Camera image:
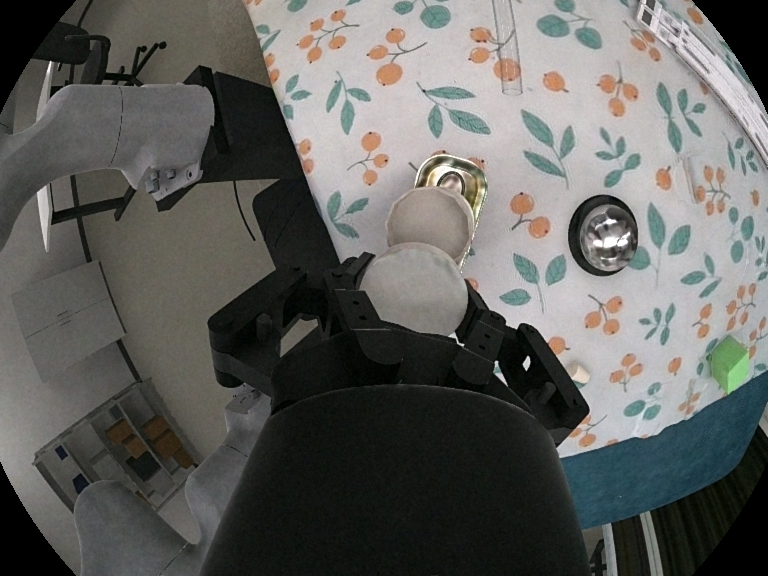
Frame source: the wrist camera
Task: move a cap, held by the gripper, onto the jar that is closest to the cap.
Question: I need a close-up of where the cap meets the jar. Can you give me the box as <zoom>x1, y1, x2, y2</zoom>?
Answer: <zoom>240, 100, 540, 400</zoom>
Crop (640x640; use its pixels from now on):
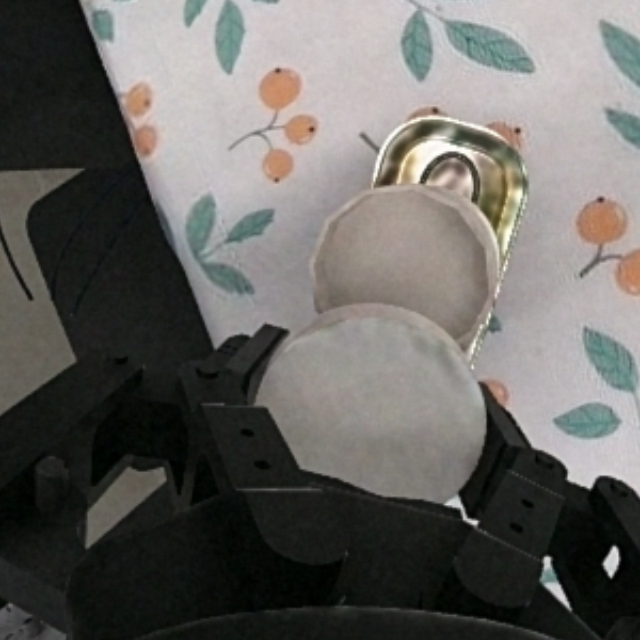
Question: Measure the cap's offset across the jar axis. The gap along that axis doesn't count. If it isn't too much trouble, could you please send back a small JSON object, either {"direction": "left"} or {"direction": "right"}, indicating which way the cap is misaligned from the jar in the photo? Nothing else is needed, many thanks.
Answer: {"direction": "left"}
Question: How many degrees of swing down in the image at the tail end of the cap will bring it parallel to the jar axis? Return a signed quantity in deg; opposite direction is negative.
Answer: -3
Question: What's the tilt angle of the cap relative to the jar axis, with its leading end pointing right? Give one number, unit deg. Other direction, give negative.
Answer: -14
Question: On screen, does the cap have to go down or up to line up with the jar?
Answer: Up
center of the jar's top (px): (400, 279)
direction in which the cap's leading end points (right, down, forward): [0.07, -0.38, 0.92]
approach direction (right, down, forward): [0.31, -0.32, 0.89]
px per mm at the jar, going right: 3.9
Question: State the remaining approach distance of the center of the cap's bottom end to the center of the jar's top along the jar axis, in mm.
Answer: Unclear from nearly end-on: roughly 12 to 28 mm. A look from the side would settle it.
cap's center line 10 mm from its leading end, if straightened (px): (359, 425)
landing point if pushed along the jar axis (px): (380, 393)
